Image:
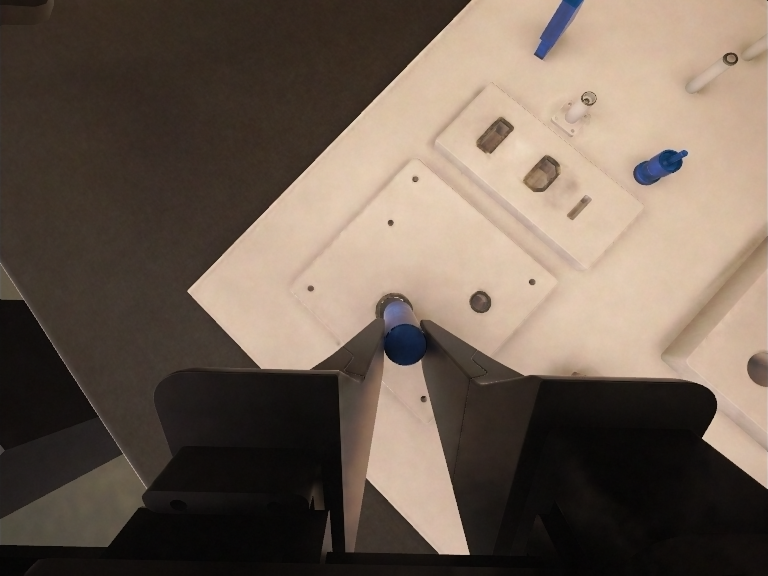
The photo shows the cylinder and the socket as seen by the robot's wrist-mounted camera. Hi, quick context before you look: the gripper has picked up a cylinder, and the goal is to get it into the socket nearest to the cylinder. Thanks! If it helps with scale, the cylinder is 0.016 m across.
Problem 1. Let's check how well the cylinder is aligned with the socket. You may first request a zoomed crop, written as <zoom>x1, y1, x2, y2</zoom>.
<zoom>340, 270, 440, 370</zoom>
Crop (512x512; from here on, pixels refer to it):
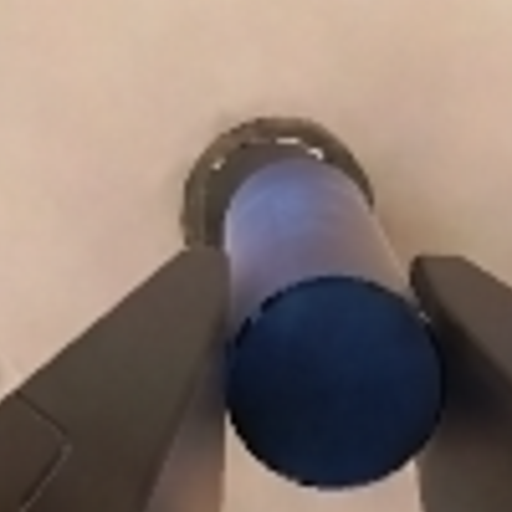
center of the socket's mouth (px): [274, 213]
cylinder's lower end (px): [298, 230]
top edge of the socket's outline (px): [274, 136]
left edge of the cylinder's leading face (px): [224, 231]
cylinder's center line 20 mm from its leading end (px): [310, 279]
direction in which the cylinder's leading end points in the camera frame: [0.00, -0.13, 0.99]
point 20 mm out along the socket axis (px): [273, 215]
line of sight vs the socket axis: 0.7°

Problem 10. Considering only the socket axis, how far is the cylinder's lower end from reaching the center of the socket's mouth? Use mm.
Hard to tell when looking along the axis: about 4 to 20 mm. A side view would help.
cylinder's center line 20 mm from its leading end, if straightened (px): [300, 235]
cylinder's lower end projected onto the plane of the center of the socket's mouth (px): [297, 229]

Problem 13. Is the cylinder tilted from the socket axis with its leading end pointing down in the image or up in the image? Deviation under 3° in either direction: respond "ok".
up

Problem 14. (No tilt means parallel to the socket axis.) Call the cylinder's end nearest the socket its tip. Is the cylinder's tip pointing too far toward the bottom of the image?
No

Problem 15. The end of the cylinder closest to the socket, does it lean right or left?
It leans left.

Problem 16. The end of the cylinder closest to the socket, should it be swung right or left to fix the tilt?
It should be swung right.

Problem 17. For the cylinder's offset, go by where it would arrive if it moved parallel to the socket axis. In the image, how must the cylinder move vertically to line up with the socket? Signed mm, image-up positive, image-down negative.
+1.7 mm
